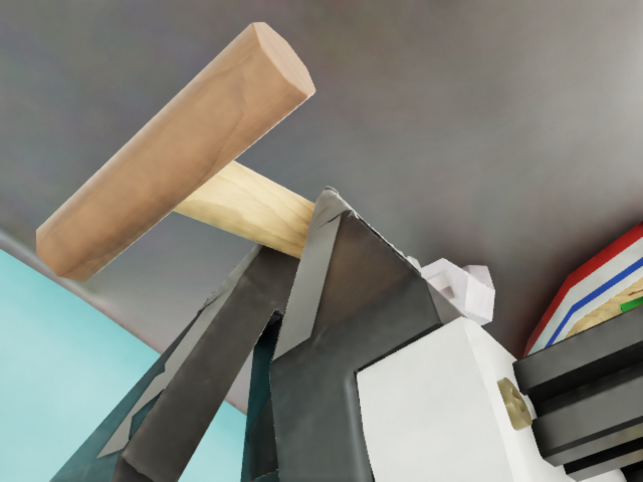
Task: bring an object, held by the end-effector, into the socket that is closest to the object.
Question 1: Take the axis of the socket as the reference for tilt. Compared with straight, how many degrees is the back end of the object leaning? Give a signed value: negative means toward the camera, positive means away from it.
+4°

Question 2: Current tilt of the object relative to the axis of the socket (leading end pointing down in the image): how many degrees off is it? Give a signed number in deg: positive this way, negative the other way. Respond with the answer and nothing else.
0

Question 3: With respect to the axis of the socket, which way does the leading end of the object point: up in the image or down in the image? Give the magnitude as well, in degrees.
0°

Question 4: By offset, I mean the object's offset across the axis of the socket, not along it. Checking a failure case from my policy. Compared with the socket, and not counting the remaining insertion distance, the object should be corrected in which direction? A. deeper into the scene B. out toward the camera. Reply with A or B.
A
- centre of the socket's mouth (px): (438, 290)
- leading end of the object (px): (415, 280)
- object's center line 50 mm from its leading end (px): (335, 244)
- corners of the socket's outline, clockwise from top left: (421, 283), (445, 272), (456, 297), (431, 308)
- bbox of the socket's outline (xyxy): [421, 272, 456, 308]
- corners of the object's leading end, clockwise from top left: (401, 276), (420, 264), (430, 285), (409, 297)
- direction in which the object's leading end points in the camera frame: [0.58, 0.26, 0.77]
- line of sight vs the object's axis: 29°
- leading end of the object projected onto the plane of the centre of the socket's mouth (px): (447, 294)
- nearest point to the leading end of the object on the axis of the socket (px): (405, 276)
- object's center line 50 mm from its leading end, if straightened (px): (343, 249)
